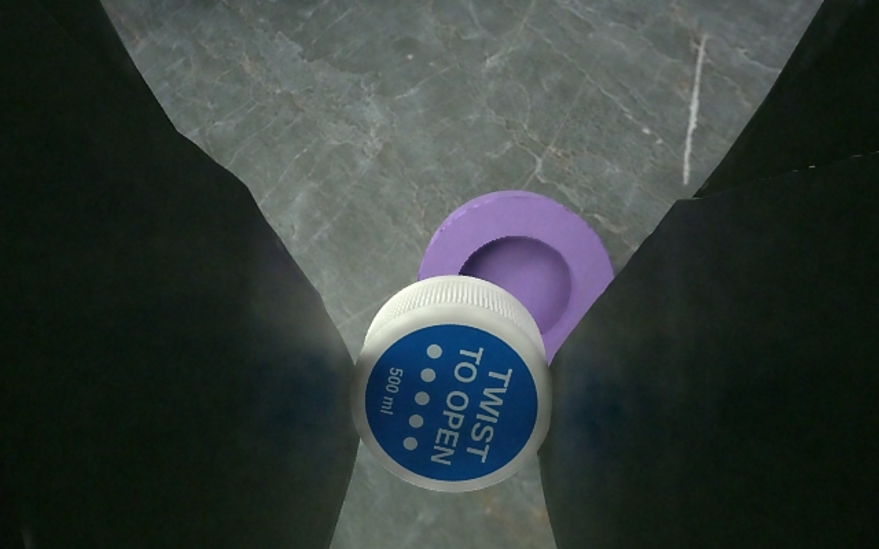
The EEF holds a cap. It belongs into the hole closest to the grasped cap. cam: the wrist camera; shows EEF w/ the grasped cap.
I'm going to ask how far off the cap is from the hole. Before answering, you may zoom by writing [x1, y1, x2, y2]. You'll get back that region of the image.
[190, 119, 620, 549]
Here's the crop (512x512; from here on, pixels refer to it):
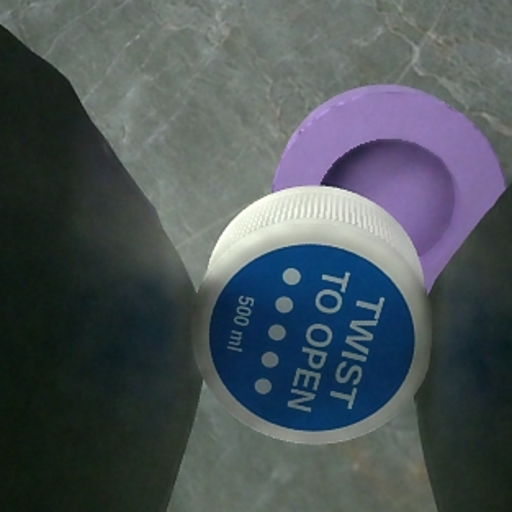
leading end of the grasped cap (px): x=314, y=289
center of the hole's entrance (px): x=388, y=210
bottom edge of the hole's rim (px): x=385, y=279
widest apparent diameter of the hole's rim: 147 px
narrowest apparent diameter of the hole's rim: 140 px
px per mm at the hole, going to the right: 4.4
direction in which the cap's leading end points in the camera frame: [0.05, -0.25, 0.97]
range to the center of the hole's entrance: 15.6 cm
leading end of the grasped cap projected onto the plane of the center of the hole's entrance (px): x=322, y=193

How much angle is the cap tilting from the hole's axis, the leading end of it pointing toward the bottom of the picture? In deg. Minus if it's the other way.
-2

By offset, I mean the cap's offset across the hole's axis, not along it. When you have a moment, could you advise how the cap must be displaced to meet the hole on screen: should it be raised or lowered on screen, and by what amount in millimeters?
Lowered, 4.0 mm
